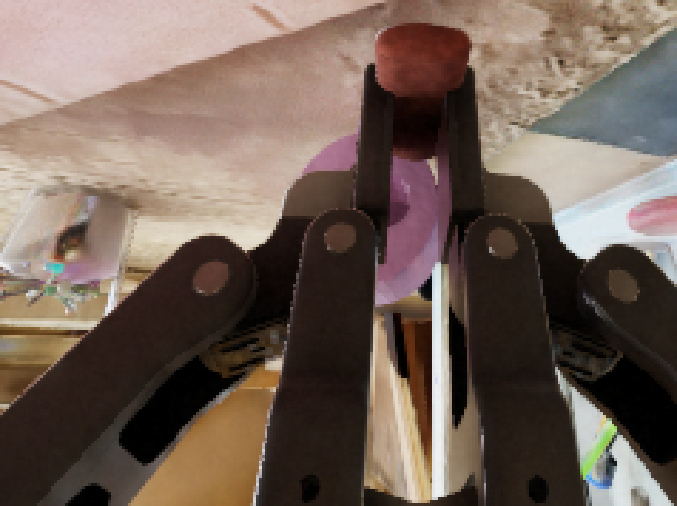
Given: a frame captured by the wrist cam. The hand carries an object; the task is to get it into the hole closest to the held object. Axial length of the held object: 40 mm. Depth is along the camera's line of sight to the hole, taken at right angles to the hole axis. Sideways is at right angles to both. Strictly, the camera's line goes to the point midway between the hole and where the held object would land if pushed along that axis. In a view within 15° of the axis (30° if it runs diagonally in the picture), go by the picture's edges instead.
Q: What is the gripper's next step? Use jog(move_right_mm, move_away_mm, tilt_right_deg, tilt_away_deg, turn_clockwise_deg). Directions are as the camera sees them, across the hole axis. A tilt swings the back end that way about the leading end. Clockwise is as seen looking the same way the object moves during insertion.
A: jog(-17.0, -7.0, -10, -4, 0)
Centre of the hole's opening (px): (363, 202)
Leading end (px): (413, 141)
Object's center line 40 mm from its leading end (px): (424, 40)
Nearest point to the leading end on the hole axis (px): (358, 193)
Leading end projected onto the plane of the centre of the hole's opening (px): (415, 152)
